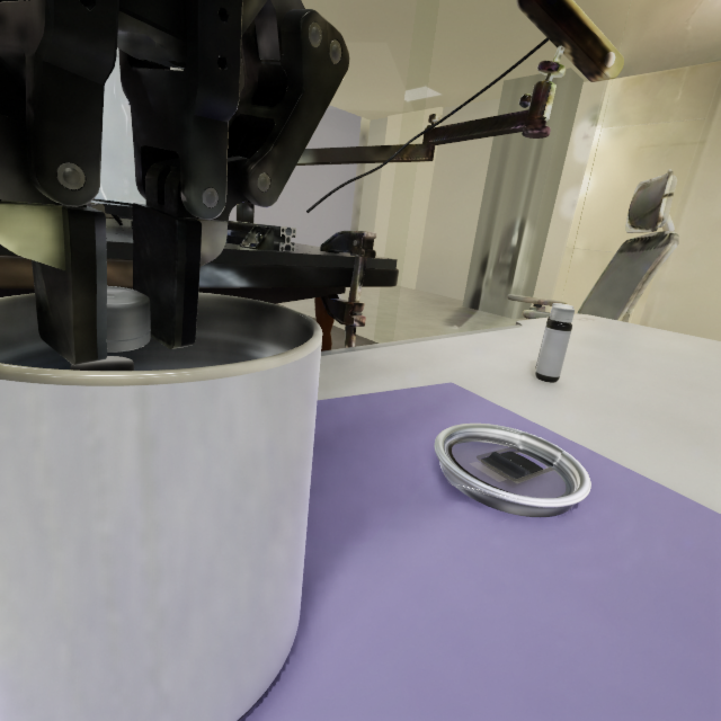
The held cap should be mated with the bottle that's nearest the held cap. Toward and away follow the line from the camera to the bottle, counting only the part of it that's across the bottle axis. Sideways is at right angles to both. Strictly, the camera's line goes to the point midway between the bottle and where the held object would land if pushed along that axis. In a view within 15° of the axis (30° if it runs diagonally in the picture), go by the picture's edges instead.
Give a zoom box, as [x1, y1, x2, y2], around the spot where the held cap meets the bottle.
[40, 270, 180, 410]
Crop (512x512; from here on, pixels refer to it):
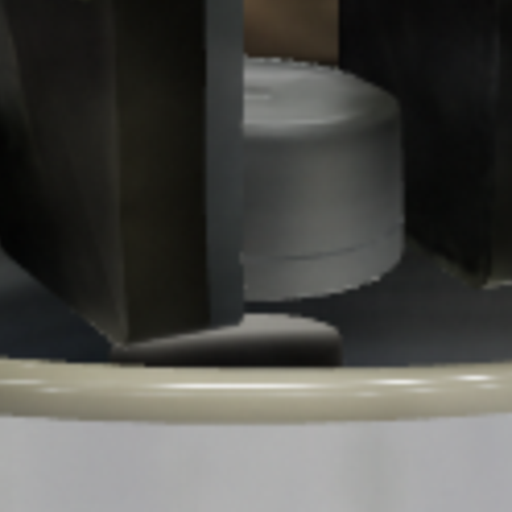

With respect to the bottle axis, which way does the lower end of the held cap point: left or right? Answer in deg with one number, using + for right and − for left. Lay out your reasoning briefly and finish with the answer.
Lower end at (254, 250)
10 mm back along its center line: (251, 132)
If it were straight, that would be at (244, 129)
The difference has a component of 6.2 px right
At about 14.83 px/mm, that's 6.2 / 14.83 = 0.4 mm
Its top leans asin(0.4 / 10) = 2° that way, so its lower end points left
Answer: -2

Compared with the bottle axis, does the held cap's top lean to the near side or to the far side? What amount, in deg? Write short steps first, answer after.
Lower end at (254, 250)
10 mm back along its center line: (251, 132)
If it were straight, that would be at (244, 129)
The difference has a component of 2.8 px to the near side
At about 2.57 px/mm, that's 2.8 / 2.57 = 1.1 mm
Its top leans asin(1.1 / 10) = 6° that way, so its lower end points to the far side
Answer: near side, 6°

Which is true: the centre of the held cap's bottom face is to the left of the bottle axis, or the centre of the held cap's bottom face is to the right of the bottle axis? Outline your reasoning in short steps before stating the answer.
Lower end at (254, 250), bottle at (229, 343)
Gap along the axis ≈ 7.4 mm
Pushed straight on, it lands at (261, 336)
Its miss has a component of 32.2 px right
Scale that way ≈ 14.35 px/mm
Offset = 32.2 / 14.35 = 2.2 mm
Answer: right

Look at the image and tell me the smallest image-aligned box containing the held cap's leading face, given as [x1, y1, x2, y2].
[92, 205, 401, 302]

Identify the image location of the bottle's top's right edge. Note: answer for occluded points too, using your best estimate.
(342, 336)
